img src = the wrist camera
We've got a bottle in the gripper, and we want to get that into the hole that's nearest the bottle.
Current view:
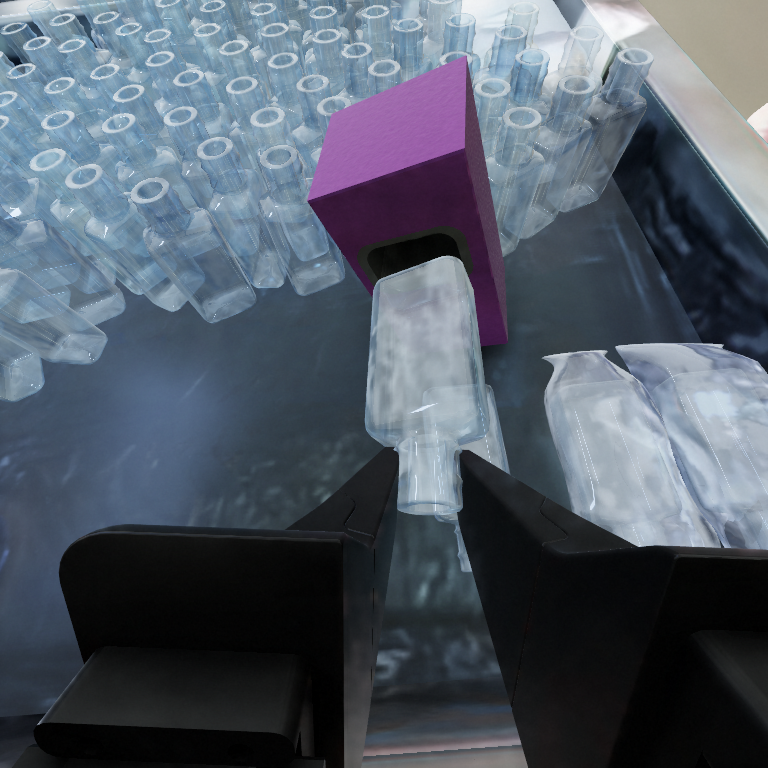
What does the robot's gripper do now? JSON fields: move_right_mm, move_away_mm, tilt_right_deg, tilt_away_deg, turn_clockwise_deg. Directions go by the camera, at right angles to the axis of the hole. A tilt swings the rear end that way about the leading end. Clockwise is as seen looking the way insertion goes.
{"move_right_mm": -3.7, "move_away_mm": 3.0, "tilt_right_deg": -4, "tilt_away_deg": 5, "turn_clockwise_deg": 4}
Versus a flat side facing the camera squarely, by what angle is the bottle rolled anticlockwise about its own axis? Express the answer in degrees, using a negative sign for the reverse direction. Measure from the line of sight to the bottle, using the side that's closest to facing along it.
20.6
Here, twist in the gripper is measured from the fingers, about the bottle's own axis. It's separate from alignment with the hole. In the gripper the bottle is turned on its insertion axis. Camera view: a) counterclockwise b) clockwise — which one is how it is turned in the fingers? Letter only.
a
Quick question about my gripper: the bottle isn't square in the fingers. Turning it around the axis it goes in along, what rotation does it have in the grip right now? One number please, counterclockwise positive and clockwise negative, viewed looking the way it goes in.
27.4°
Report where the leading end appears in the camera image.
[422, 286]
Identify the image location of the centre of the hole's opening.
[414, 264]
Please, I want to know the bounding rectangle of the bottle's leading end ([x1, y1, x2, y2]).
[374, 253, 471, 313]
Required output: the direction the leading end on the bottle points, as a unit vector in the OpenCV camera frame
[0.03, -0.86, 0.51]
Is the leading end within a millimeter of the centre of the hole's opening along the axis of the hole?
No
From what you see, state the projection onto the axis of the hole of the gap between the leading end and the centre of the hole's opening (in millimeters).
13.5 mm
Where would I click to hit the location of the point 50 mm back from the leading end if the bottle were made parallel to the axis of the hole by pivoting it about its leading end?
[412, 409]
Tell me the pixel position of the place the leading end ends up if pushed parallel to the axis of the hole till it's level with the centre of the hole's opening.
[424, 259]
